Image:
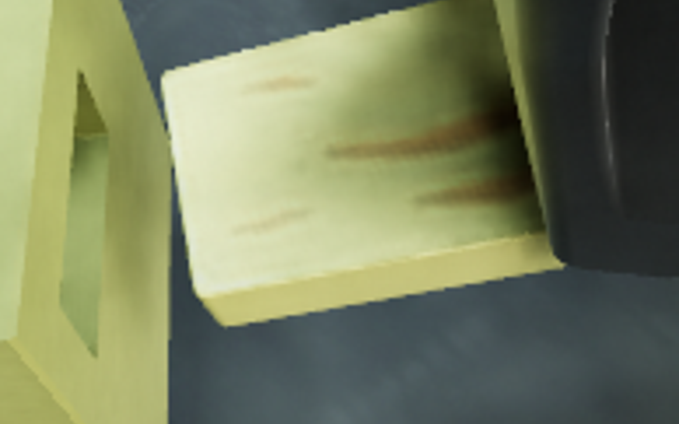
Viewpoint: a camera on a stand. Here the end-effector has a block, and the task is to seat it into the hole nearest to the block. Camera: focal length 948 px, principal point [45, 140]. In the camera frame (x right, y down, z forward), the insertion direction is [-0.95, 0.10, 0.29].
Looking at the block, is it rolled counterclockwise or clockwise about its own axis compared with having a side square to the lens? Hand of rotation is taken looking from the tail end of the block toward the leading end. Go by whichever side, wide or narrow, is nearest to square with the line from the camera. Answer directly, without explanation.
Clockwise

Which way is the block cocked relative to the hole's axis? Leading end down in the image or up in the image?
Down

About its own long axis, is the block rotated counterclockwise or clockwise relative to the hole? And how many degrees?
8 degrees counterclockwise

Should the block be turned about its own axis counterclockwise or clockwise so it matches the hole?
Clockwise

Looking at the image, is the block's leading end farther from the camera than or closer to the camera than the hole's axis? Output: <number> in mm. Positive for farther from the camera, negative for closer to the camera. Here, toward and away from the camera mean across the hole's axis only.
6.2

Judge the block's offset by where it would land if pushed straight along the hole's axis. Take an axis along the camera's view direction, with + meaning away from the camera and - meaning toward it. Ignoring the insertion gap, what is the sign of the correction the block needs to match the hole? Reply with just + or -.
-

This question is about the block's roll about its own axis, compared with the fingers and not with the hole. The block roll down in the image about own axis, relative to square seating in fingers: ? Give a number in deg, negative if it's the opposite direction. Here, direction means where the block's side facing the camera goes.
8

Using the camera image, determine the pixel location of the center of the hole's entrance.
[87, 209]

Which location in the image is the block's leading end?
[187, 198]

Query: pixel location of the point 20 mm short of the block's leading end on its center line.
[386, 154]

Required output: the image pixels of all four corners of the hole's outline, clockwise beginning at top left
[79, 65], [109, 134], [96, 361], [59, 306]

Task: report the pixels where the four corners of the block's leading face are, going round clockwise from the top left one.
[158, 71], [183, 117], [217, 329], [192, 299]

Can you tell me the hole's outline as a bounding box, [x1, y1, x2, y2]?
[59, 65, 109, 361]

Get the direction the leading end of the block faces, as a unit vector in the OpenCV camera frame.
[-0.93, 0.23, 0.29]

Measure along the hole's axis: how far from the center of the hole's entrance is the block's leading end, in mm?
9.1 mm

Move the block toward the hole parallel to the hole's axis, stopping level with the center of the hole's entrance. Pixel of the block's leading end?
[102, 205]
